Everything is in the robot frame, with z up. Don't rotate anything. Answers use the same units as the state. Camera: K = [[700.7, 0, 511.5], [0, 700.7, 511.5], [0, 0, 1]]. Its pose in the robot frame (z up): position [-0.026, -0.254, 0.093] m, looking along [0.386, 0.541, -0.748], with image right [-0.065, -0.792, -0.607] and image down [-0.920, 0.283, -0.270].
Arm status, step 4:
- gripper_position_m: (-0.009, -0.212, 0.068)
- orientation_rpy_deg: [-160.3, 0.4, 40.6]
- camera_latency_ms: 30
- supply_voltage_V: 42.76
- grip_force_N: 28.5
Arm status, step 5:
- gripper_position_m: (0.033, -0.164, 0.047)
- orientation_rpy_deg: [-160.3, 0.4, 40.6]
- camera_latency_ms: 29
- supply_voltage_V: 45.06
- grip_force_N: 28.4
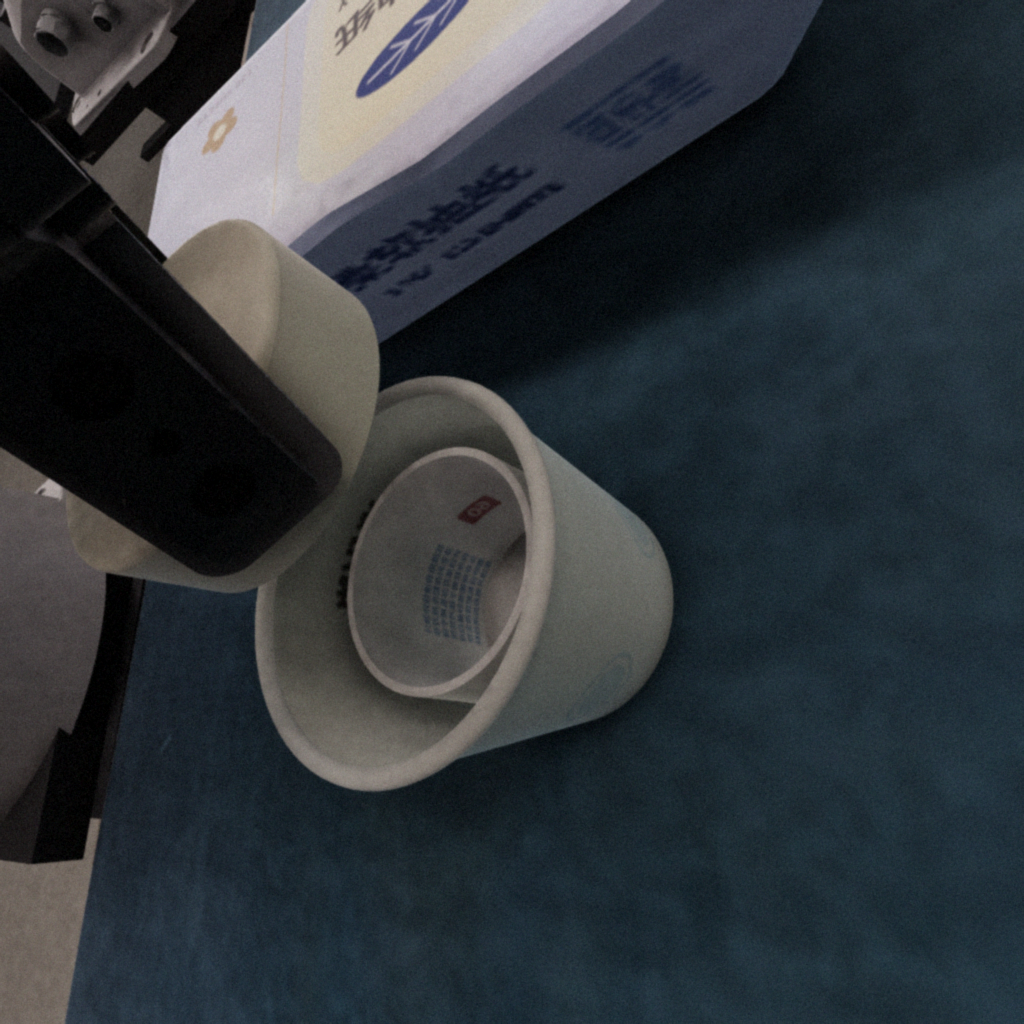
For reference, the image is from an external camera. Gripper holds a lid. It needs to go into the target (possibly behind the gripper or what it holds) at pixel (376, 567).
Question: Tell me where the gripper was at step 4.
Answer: (-0.009, -0.212, 0.068)
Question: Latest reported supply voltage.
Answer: 45.06 V
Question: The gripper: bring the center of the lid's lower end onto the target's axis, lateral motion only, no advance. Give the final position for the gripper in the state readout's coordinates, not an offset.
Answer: (0.015, -0.166, 0.047)
